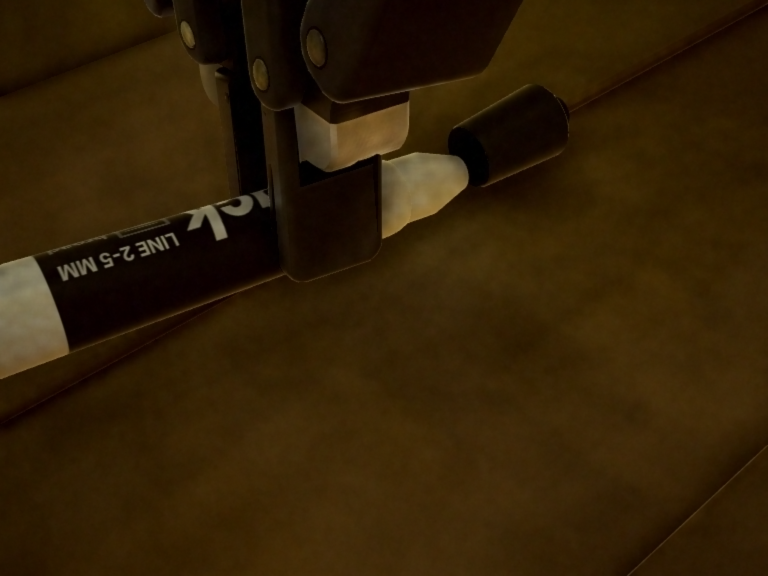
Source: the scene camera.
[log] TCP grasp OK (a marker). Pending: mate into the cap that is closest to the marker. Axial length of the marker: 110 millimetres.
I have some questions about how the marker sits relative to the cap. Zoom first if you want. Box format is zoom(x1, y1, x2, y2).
zoom(370, 90, 540, 260)
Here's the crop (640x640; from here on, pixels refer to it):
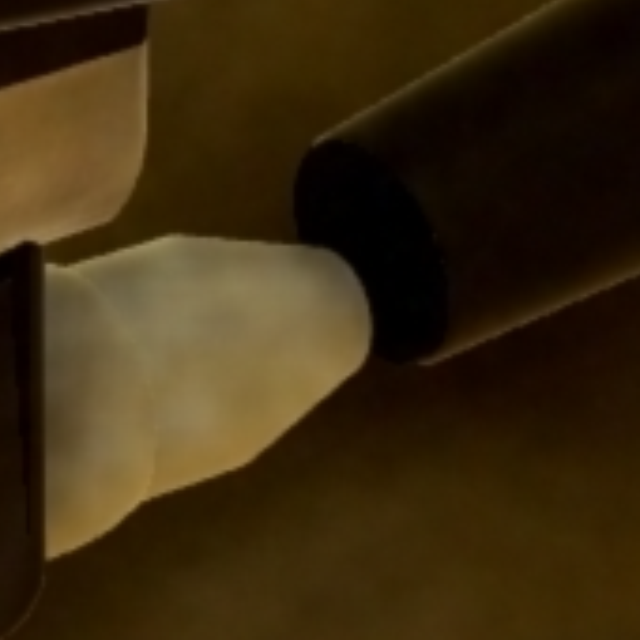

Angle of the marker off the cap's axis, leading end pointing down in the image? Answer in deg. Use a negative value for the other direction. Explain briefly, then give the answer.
Leading end at (328, 311)
10 mm back along its center line: (199, 353)
If it were straight, that would be at (200, 377)
The difference has a component of 21.3 px up in the image
At about 16.68 px/mm, that's 21.3 / 16.68 = 1.3 mm
Its rear end leans asin(1.3 / 10) = 7° that way, so its leading end points down in the image
So: 7

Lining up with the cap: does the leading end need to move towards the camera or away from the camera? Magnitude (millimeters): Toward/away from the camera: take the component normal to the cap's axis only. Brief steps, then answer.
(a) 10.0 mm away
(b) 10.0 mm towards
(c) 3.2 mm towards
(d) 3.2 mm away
Leading end at (328, 311), cap at (372, 252)
Gap along the axis ≈ 2.7 mm
Pushed straight in, it lands at (362, 294)
Its miss has a component of 27.0 px away from the camera
Scale that way ≈ 8.54 px/mm
Offset = 27.0 / 8.54 = 3.2 mm
So: c

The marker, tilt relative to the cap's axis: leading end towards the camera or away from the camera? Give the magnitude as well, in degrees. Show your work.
If it were straight, the marker would be seen about 60° from end-on
It's seen about 54° from end-on
Its rear end leans 60 - 54 = 6° towards the camera, so its leading end points away from the camera
So: away, 6 deg
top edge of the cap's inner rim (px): (319, 142)
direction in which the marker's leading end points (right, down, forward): [0.82, -0.32, 0.47]
